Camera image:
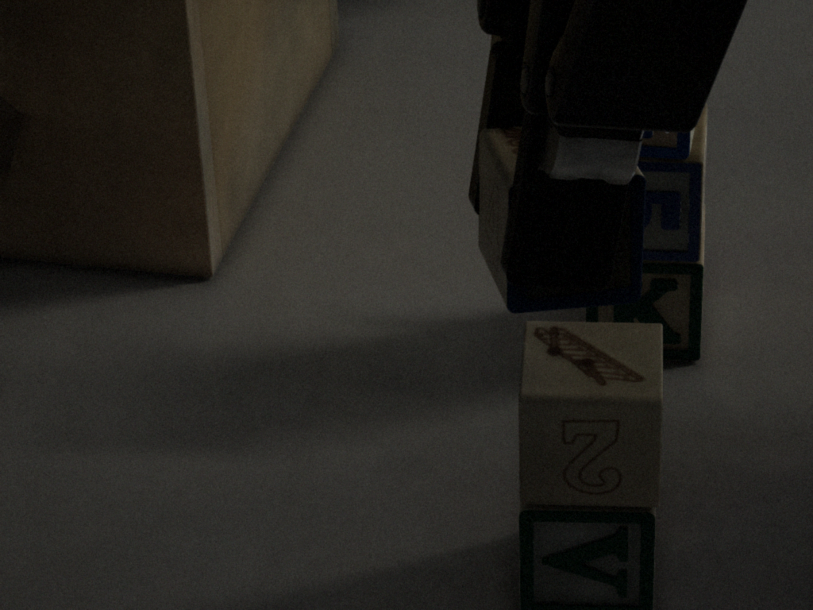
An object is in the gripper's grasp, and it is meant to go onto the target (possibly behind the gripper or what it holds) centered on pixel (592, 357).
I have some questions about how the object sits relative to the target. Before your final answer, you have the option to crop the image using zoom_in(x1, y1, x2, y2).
zoom_in(360, 80, 770, 490)
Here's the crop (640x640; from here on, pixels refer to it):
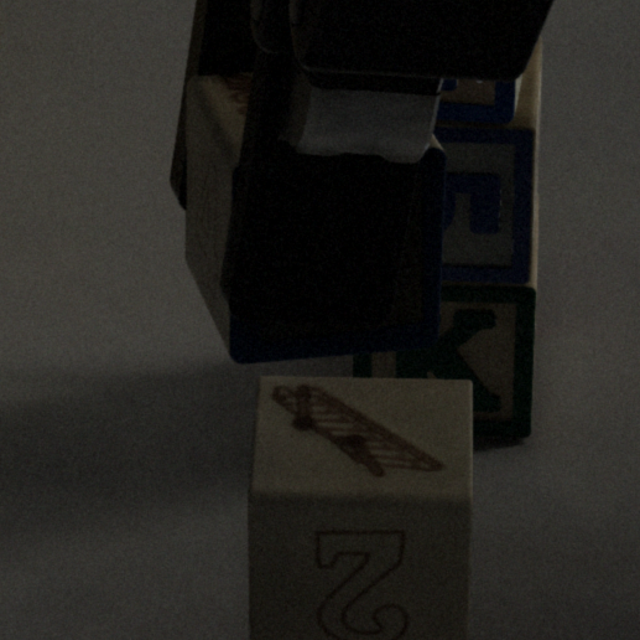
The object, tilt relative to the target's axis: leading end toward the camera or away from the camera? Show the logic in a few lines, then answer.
Leading end at (309, 307)
10 mm back along its center line: (310, 240)
If it were straight, that would be at (308, 244)
The difference has a component of 4.5 px away from the camera
At about 3.98 px/mm, that's 4.5 / 3.98 = 1.1 mm
Its rear end leans asin(1.1 / 10) = 6° that way, so its leading end points toward the camera
=> toward
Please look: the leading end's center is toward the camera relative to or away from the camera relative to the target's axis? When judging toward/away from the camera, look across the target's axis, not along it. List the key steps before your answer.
Leading end at (309, 307), target at (362, 433)
Gap along the axis ≈ 21.7 mm
Pushed straight on, it lands at (309, 440)
Its miss has a component of 7.2 px toward the camera
Scale that way ≈ 4.15 px/mm
Offset = 7.2 / 4.15 = 1.7 mm
=> toward
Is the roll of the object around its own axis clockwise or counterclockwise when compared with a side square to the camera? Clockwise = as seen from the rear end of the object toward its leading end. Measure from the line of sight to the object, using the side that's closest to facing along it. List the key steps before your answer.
Across its leading end, its midline runs from (206, 316) to (410, 299)
Square to the camera, that would run from (204, 305) to (413, 310)
So it's rolled about 14° counterclockwise
=> counterclockwise
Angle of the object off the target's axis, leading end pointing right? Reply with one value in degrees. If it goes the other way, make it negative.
-1
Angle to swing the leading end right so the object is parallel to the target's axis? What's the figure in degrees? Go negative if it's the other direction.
+1
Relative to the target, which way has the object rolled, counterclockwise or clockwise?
counterclockwise
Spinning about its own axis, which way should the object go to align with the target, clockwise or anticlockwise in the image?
It should go clockwise.
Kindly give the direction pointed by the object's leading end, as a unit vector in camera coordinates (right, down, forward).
[0.01, 0.89, 0.46]
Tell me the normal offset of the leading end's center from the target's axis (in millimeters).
7.5
